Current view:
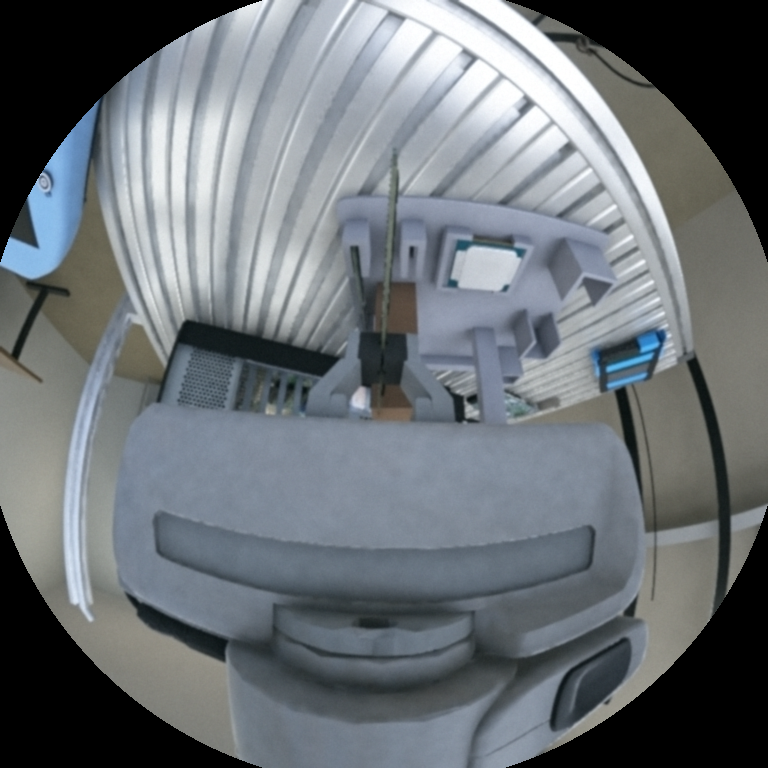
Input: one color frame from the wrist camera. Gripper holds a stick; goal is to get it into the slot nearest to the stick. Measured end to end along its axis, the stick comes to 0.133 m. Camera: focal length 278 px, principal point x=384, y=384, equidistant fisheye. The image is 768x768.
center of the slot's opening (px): x=383, y=373
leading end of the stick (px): x=379, y=392
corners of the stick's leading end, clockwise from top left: x=379, y=371, x=381, y=371, x=379, y=414, x=377, y=414
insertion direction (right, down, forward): [0.02, 0.38, 0.92]
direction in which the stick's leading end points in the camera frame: [-0.04, 0.52, 0.85]
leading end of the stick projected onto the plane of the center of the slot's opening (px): x=379, y=397
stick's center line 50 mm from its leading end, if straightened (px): x=376, y=353
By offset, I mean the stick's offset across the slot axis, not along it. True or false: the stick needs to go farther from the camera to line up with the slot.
True
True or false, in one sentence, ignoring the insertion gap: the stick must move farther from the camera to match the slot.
True, it must move farther from the camera.
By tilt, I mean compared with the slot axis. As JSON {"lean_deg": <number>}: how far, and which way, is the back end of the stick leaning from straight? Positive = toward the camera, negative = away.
{"lean_deg": -9}
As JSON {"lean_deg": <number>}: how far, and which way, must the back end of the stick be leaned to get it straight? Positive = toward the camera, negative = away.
{"lean_deg": 9}
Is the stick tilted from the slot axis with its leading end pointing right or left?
left
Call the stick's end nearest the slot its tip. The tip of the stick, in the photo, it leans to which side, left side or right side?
left
